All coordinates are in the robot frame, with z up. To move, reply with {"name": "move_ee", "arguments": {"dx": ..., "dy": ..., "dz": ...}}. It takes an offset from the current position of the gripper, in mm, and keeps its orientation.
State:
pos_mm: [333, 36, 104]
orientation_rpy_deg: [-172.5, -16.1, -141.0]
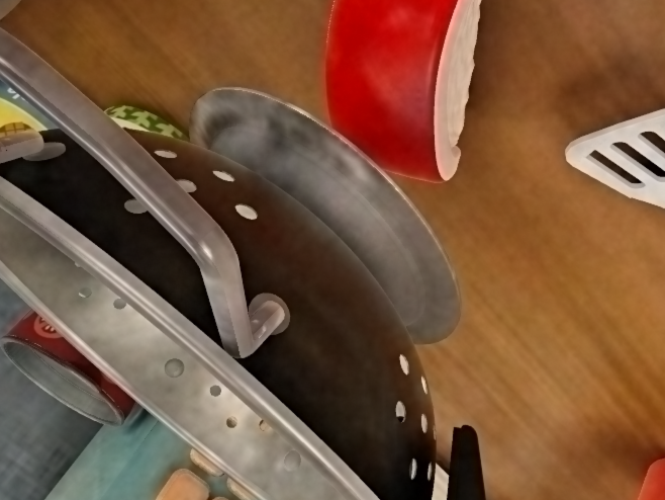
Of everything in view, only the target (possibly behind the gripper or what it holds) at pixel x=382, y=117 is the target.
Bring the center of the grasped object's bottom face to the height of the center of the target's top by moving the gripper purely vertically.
{"name": "move_ee", "arguments": {"dx": 0, "dy": 0, "dz": -34}}

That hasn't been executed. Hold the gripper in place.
{"name": "move_ee", "arguments": {"dx": 0, "dy": 0, "dz": 0}}
